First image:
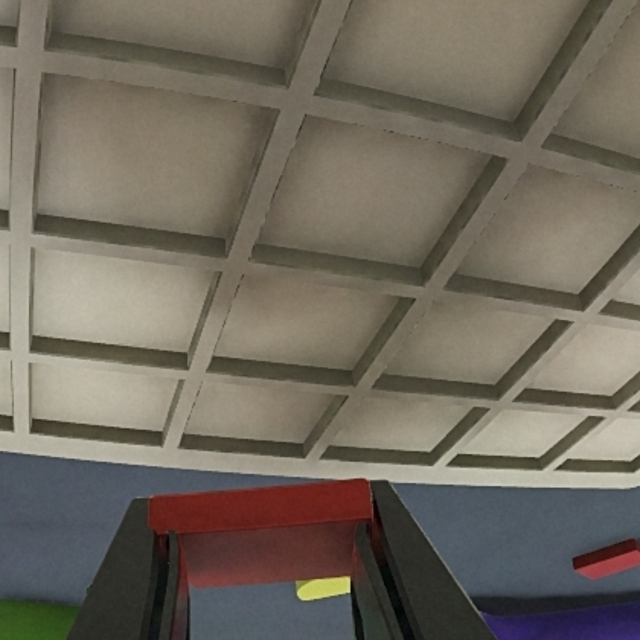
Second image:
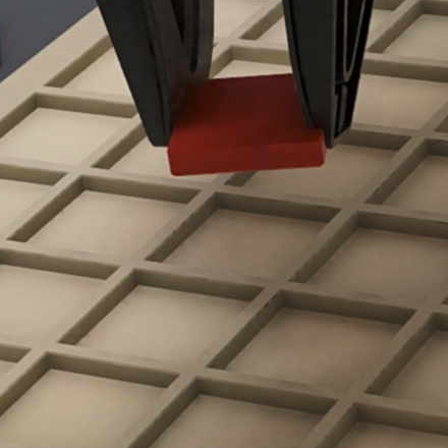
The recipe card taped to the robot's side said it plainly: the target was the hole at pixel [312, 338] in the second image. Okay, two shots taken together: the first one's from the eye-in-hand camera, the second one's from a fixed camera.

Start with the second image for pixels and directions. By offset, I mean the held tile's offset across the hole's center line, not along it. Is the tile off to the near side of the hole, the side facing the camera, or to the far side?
far
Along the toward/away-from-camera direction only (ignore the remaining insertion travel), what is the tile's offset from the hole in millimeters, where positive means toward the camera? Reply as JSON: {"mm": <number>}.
{"mm": -10.6}
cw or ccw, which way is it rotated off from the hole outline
ccw
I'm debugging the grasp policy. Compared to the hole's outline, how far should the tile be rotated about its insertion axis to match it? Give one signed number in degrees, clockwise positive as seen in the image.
22°
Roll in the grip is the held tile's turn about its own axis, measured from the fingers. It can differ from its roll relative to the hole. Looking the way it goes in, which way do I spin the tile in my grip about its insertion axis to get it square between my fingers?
Clockwise
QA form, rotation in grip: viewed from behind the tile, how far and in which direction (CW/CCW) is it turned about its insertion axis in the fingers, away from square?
7° CCW
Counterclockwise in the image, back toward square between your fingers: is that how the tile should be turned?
No
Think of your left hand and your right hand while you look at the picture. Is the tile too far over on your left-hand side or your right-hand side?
It's too far over on the left-hand side.
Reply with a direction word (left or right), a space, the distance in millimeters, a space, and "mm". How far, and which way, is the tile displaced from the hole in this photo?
left 4.3 mm
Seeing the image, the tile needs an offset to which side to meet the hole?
The right
